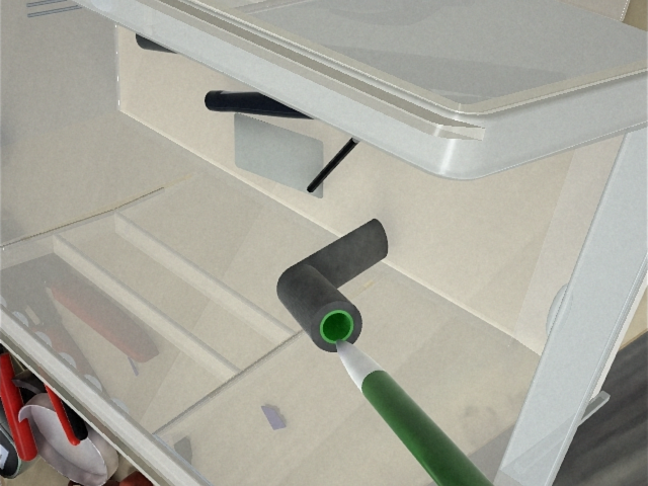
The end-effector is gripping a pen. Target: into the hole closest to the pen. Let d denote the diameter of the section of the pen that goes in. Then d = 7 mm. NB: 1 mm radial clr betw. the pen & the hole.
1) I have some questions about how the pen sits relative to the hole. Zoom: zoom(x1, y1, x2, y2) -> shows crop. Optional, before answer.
zoom(300, 290, 410, 400)
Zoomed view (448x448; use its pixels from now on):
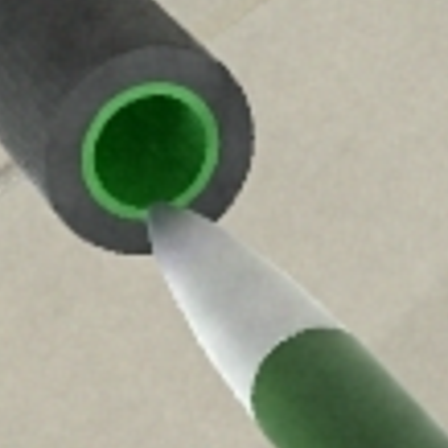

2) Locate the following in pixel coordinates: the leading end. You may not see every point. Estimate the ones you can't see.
(154, 208)

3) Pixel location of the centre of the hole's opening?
(150, 151)

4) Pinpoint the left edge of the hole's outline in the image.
(93, 158)

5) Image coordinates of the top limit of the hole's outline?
(151, 94)

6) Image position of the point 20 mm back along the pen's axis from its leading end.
(248, 315)

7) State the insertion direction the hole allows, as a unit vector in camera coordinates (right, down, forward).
[-0.31, -0.25, 0.92]

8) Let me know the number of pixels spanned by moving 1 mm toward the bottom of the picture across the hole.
12.6

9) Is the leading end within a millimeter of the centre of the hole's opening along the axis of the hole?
no

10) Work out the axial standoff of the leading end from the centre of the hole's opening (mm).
3

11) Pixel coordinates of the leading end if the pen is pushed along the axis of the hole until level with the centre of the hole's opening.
(142, 195)

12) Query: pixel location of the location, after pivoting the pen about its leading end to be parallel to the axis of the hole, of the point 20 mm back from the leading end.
(250, 316)

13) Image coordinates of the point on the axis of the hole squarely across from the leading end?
(162, 164)

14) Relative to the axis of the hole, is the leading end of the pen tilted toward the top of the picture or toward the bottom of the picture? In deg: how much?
0°

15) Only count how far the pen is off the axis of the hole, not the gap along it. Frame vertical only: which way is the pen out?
Toward the bottom

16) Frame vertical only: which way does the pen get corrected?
Toward the top

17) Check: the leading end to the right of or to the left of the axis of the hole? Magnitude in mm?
1 mm left
